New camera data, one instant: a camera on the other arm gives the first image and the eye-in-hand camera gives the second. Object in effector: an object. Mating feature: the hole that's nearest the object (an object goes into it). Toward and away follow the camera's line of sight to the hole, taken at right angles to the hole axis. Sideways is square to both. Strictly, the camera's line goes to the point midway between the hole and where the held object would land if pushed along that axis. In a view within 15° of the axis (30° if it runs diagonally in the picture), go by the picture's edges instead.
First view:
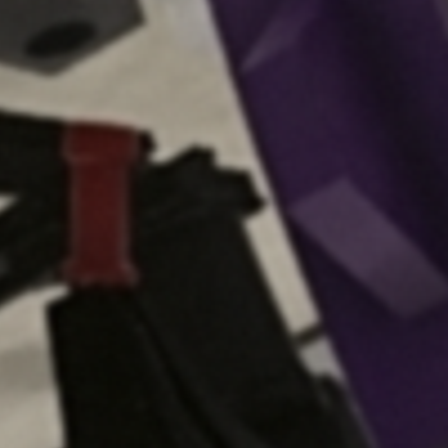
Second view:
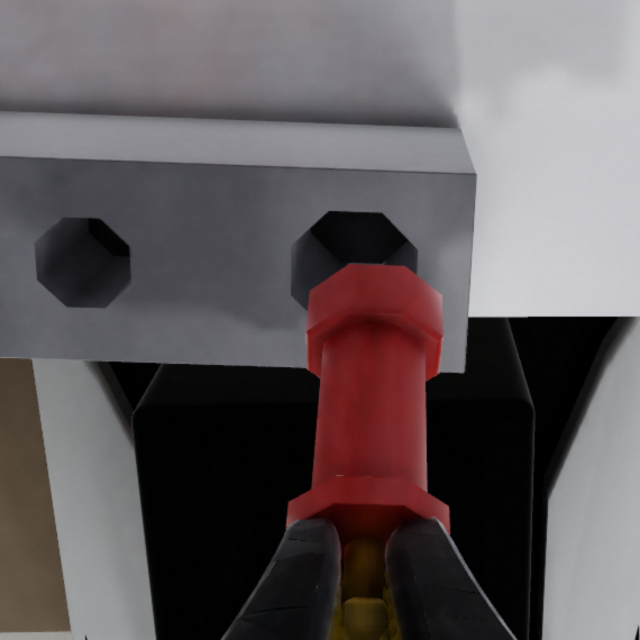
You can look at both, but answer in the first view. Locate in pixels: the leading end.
[102, 123]
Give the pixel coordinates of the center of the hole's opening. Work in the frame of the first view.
[61, 40]
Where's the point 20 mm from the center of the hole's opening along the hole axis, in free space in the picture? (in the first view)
[82, 111]
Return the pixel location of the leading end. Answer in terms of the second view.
[375, 307]
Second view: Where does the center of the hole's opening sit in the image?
[354, 272]
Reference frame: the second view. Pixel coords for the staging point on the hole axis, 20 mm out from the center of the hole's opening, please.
[348, 313]
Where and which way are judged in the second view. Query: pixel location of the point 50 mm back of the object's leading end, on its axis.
[364, 629]
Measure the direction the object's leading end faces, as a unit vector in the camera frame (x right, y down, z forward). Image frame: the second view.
[0.00, -0.70, 0.72]
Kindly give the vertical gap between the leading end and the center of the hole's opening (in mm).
24.1 mm
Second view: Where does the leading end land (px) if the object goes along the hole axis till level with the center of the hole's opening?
[378, 258]
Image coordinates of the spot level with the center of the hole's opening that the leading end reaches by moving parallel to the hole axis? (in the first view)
[76, 38]
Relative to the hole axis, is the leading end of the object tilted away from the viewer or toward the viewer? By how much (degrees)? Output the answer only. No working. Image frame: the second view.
toward, 26 degrees
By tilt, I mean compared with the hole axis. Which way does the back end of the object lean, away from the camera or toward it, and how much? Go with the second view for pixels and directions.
Away from the camera, 26 degrees.
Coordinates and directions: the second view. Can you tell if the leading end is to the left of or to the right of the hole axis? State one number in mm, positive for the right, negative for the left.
3.9
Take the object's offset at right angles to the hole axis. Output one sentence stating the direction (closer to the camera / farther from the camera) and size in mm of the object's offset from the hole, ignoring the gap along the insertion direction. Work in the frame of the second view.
The object is 2.9 mm closer to the camera.
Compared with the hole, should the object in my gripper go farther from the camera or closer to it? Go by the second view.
It should go farther from the camera.
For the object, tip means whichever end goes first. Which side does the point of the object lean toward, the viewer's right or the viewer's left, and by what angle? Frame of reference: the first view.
The viewer's right, 22°
